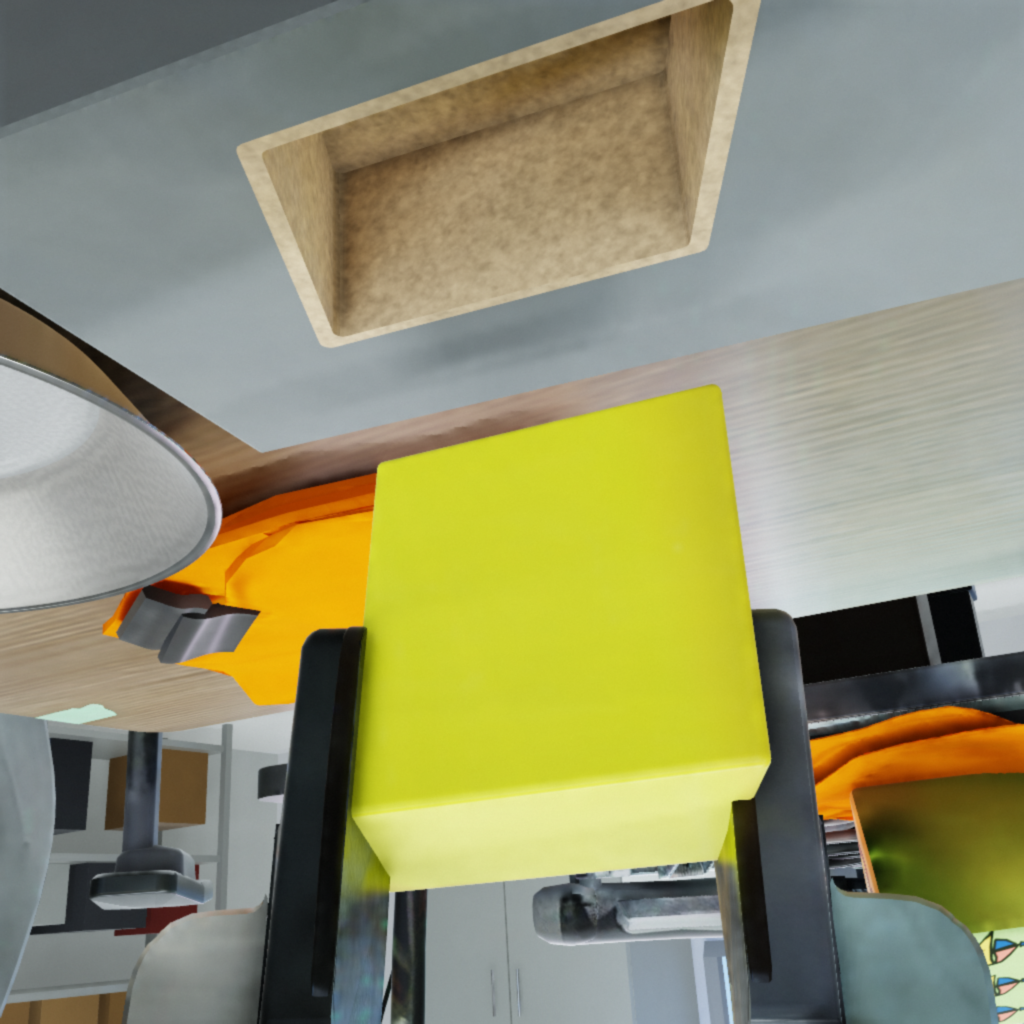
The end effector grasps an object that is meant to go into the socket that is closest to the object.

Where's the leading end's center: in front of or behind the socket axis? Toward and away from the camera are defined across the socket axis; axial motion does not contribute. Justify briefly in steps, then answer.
Leading end at [541, 496], socket at [492, 203]
Gap along the axis ≈ 21.0 mm
Pushed straight in, it lands at [529, 339]
Its miss has a component of 137.1 px away from the viewer
Scale that way ≈ 4.95 px/mm
Offset = 137.1 / 4.95 = 27.7 mm
So: behind
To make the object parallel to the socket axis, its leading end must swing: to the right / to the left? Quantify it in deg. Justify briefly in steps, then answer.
Leading end at [541, 496]
30 mm back along its center line: [544, 739]
If it were straight, that would be at [561, 755]
The difference has a component of 15.5 px to the left
At about 9.54 px/mm, that's 15.5 / 9.54 = 1.6 mm
Its tail end leans asin(1.6 / 30) = 3° that way, so its leading end points to the right
So: 3° left
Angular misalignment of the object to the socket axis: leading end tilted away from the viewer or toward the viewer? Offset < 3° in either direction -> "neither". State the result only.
away
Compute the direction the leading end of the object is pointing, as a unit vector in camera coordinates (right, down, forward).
[0.00, -0.83, 0.55]
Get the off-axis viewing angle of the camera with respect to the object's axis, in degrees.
56
